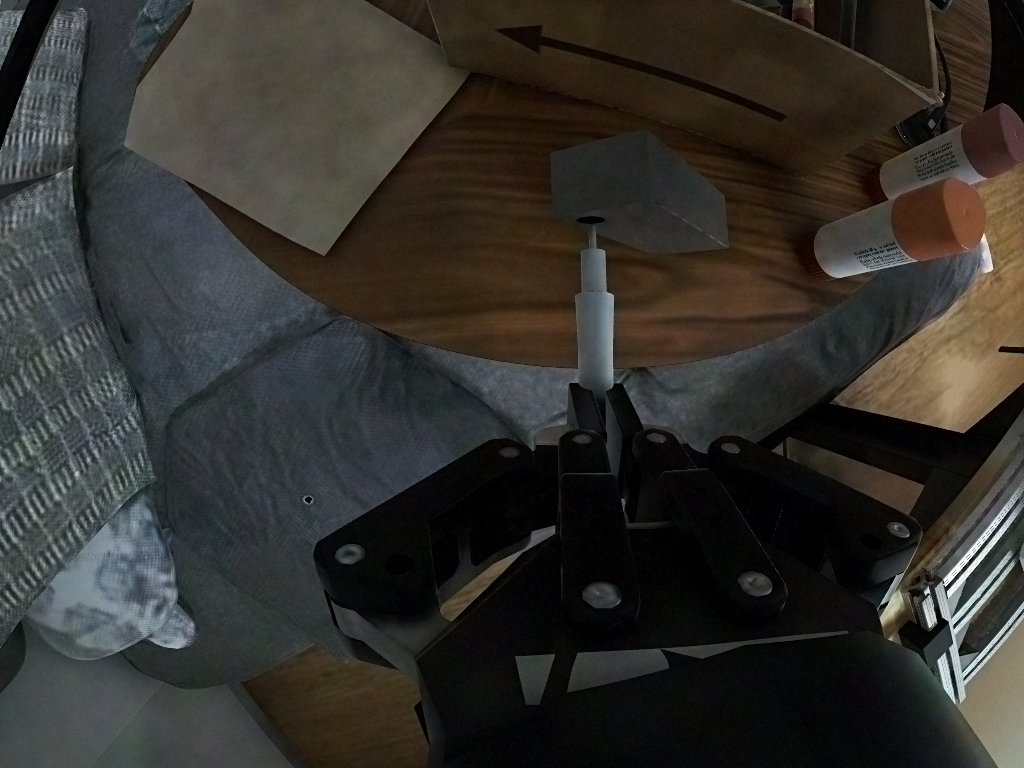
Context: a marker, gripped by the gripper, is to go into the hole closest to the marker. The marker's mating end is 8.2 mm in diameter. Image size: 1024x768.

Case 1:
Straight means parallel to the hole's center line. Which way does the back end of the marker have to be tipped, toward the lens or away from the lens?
Away from the lens
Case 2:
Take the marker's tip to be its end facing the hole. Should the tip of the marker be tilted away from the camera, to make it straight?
No
